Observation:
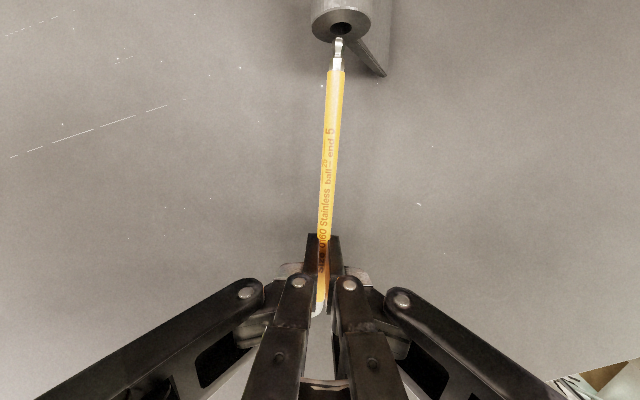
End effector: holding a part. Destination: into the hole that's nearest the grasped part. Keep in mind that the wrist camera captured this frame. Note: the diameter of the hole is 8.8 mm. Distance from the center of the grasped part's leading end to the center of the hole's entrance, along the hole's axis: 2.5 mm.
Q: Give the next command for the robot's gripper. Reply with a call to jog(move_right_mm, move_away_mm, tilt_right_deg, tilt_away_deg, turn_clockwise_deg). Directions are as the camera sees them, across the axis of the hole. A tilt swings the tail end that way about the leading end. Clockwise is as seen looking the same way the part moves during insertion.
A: jog(0.7, -2.0, 5, -7, 0)
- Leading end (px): [338, 38]
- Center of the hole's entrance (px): [340, 28]
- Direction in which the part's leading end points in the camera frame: [0.06, -0.93, -0.36]
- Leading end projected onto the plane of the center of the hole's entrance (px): [338, 31]
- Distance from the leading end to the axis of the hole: 2.1 mm
